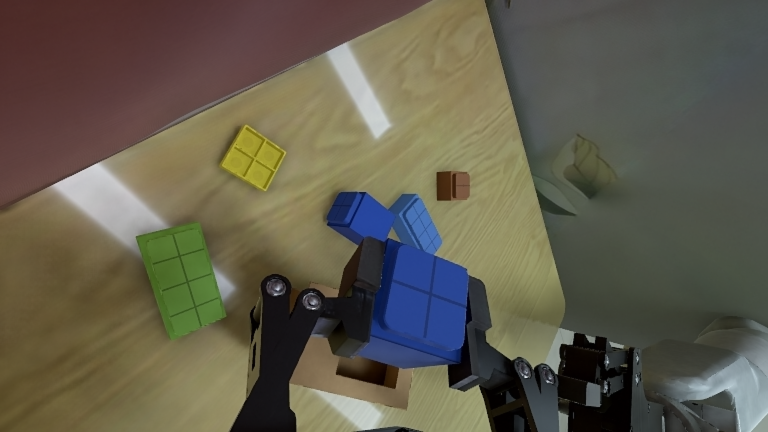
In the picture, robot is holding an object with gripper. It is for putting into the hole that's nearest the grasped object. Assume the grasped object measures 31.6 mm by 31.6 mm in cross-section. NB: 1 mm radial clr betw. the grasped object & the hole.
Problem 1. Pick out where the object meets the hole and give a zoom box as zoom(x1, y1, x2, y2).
zoom(250, 222, 460, 432)
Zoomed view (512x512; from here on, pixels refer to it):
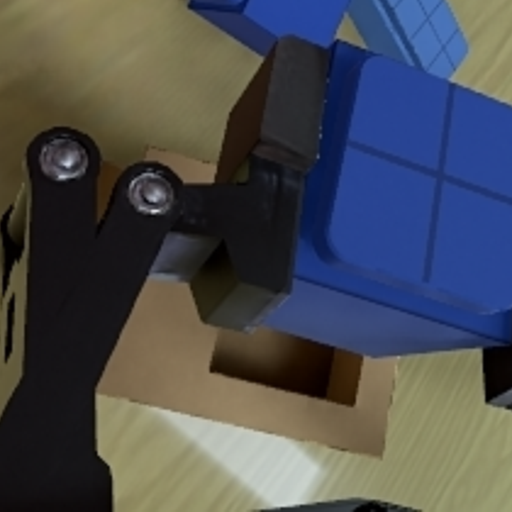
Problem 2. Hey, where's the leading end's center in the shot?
(310, 234)
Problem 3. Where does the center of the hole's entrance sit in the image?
(299, 309)
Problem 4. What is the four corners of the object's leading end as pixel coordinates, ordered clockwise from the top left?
(248, 117), (406, 174), (377, 359), (195, 306)
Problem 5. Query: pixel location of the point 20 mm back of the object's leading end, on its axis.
(361, 211)
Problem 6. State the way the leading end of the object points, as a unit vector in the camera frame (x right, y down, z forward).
[-0.39, 0.43, 0.82]
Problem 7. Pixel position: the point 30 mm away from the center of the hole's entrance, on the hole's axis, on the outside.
(333, 304)
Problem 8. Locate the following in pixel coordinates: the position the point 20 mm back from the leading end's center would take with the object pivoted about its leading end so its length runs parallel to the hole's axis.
(342, 219)
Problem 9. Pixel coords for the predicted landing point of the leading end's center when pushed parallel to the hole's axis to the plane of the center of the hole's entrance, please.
(256, 260)
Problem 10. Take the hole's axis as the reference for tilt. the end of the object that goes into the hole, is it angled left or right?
left
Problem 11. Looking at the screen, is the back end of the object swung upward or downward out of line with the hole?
upward
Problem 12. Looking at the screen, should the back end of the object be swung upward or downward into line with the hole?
downward
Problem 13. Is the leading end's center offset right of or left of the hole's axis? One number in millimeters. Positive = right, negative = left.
-10.4
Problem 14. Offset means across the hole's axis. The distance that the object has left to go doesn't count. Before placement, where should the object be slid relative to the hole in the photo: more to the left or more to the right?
It should be slid more to the right.
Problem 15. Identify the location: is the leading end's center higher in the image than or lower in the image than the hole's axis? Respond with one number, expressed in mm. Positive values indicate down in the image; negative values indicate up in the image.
-10.2
